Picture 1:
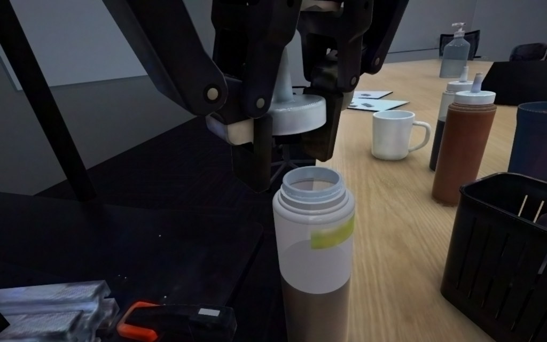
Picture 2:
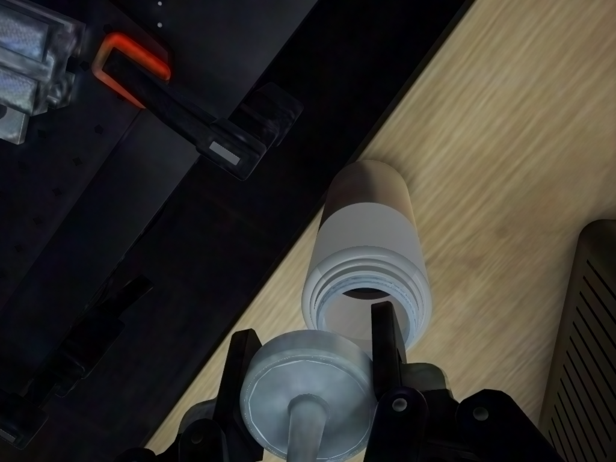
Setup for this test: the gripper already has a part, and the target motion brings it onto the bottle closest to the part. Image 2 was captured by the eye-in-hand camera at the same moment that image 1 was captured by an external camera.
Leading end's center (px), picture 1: x=284, y=123
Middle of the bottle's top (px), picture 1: x=312, y=177
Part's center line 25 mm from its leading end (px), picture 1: x=280, y=68
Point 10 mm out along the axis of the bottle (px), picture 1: x=311, y=161
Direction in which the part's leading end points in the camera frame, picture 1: [0.10, 0.90, 0.42]
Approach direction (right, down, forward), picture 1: [0.09, 0.91, 0.41]
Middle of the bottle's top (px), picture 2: x=365, y=326
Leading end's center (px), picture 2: x=313, y=387
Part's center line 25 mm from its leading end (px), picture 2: x=302, y=449
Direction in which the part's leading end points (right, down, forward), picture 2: [0.11, -0.36, 0.93]
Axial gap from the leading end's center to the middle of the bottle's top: 3.44 cm
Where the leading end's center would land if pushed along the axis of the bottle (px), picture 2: x=322, y=327
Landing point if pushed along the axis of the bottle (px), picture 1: x=289, y=184

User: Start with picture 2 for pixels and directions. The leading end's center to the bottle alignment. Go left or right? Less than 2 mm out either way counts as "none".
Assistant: Right

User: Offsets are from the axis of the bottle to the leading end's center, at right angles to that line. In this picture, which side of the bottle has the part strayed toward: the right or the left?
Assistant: It has strayed toward the left.

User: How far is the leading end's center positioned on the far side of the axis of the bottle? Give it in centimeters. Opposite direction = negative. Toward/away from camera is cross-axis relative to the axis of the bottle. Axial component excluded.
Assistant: +0.19

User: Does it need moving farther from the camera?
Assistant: No.

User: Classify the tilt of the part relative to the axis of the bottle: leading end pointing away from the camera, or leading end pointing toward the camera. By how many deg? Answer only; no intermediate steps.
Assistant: 0°
